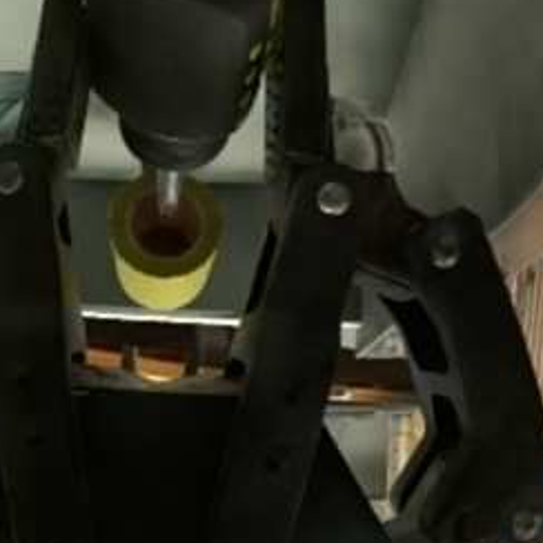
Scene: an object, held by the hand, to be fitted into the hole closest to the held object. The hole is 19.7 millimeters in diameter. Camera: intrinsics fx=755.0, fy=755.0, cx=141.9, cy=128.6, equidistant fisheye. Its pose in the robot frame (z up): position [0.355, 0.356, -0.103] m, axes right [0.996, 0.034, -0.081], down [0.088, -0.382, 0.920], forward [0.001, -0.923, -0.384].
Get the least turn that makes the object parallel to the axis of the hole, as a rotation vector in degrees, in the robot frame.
[10, 0, 0]

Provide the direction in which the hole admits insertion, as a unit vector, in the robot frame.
[0.04, -1.00, 0.00]

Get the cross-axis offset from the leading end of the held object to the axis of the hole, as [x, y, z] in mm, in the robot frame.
[-0.1, 0.0, -0.5]

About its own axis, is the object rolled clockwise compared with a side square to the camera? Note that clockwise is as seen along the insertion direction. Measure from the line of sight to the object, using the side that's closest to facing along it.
Yes

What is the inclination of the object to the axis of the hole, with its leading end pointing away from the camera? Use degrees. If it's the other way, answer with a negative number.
-10

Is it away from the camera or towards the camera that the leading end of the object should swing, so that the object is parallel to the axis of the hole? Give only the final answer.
Away

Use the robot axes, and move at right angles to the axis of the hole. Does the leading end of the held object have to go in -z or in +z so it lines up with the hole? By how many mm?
-z, 0.5 mm

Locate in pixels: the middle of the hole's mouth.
(165, 223)

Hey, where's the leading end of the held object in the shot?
(167, 211)

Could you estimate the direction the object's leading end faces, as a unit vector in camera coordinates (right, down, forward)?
[-0.01, 0.53, 0.85]

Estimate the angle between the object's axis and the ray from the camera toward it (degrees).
26°

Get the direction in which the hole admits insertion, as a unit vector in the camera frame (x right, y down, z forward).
[0.01, 0.39, 0.92]

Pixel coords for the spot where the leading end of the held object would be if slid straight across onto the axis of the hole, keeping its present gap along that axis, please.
(166, 209)

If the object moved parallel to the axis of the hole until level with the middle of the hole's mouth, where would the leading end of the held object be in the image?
(166, 224)
